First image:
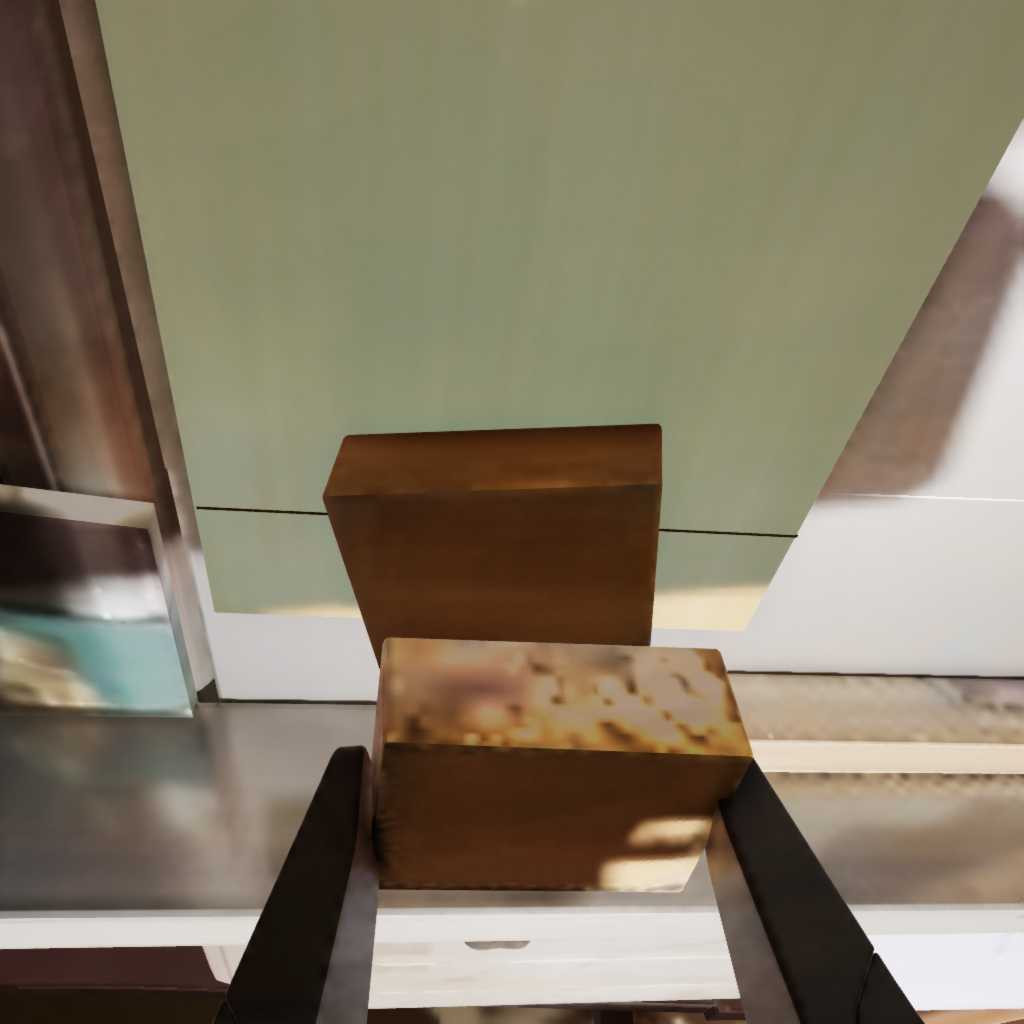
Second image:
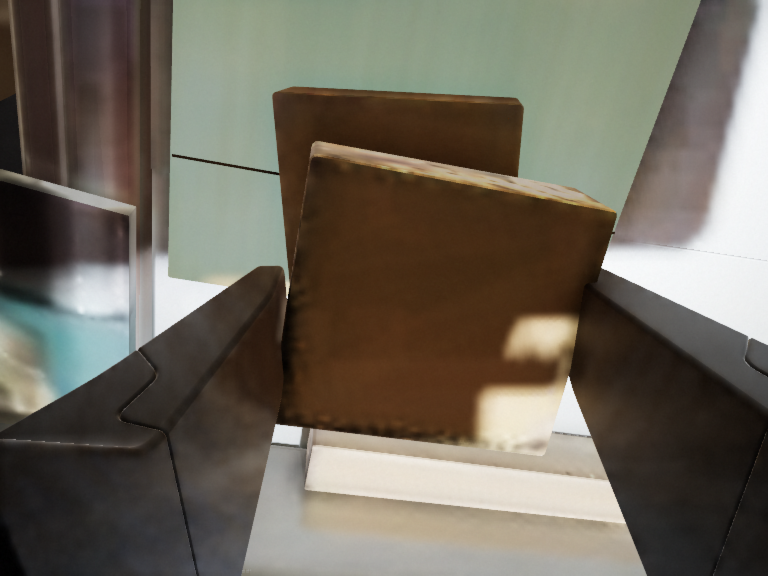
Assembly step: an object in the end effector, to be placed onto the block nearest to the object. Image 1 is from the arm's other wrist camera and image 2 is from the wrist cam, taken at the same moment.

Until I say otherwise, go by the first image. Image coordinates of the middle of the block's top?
[505, 584]

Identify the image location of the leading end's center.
[534, 723]

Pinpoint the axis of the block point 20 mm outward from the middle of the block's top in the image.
[512, 702]

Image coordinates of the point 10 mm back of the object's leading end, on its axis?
[537, 789]

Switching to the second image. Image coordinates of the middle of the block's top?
[399, 211]

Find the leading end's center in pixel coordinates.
[422, 286]

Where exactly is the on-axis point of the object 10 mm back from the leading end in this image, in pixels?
[425, 316]

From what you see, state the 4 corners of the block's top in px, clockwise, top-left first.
[269, 93], [528, 88], [508, 311], [291, 317]

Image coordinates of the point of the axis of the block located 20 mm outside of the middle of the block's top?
[406, 256]

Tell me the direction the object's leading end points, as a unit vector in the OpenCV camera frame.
[-0.01, -0.48, 0.88]

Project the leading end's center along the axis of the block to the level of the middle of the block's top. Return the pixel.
[413, 237]

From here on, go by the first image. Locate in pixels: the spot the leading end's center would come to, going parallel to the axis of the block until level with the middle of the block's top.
[525, 604]

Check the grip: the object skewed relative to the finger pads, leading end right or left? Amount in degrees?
2° right

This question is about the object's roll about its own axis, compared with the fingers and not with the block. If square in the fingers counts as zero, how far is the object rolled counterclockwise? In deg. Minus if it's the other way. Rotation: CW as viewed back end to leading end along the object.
-11

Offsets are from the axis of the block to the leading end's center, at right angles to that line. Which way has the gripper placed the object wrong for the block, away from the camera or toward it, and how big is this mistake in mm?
Away from the camera, 6 mm.

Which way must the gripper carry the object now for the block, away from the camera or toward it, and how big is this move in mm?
Toward the camera, 6 mm.

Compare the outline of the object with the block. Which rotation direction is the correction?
Counterclockwise

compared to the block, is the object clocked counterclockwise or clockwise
clockwise

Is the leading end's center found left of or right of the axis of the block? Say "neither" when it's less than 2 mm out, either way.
right

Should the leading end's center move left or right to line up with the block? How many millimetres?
3 mm left

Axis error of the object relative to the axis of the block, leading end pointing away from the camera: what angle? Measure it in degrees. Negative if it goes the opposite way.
0

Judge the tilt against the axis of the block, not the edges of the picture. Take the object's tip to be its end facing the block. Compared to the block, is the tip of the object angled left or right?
Right.

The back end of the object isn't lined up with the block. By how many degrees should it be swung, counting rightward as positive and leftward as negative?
+2°

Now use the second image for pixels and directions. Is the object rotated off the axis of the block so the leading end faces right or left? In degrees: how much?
1° right

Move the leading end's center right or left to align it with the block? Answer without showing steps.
left

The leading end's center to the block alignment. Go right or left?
left
